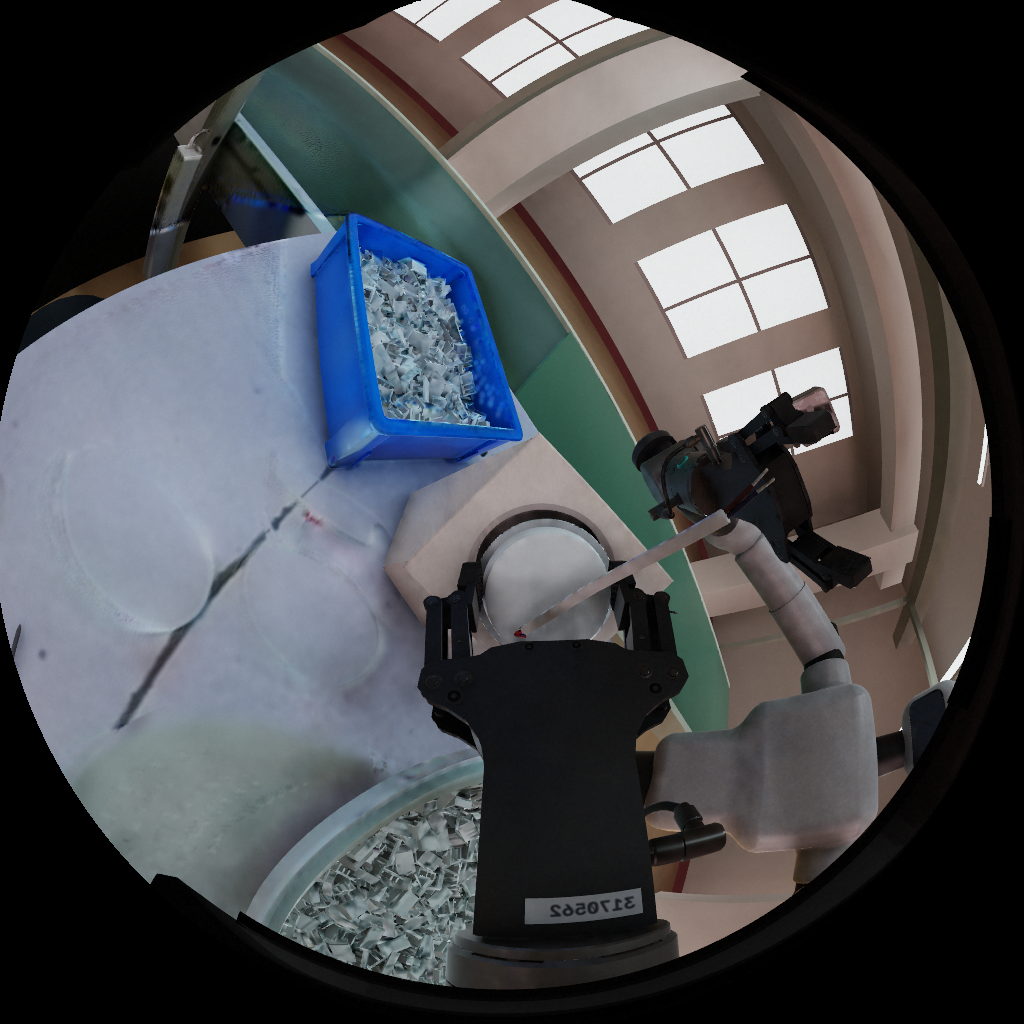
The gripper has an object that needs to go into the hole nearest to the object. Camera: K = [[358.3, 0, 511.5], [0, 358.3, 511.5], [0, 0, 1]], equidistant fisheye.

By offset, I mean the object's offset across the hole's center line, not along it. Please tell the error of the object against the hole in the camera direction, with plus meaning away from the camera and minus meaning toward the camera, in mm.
+3.2 mm
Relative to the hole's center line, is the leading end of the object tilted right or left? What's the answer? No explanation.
left
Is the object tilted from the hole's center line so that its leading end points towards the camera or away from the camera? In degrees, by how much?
away, 10°
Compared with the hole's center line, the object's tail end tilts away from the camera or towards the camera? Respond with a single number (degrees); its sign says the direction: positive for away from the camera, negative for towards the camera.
-10
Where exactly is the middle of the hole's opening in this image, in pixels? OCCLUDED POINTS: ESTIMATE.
(541, 579)
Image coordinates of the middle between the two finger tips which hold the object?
(545, 571)
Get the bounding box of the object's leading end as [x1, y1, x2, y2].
[474, 518, 614, 657]
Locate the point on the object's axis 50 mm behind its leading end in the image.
(555, 608)
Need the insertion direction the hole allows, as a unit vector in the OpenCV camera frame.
[0.05, -0.11, 0.99]
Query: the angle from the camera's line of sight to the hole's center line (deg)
17°
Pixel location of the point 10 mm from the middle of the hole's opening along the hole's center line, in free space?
(542, 585)
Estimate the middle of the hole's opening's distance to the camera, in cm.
19.5 cm
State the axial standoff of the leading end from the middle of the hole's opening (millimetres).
8.7 mm
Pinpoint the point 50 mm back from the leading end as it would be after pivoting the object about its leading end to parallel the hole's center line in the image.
(550, 631)
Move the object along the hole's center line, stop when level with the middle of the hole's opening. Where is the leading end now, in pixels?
(544, 584)
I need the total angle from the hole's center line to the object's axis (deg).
11°
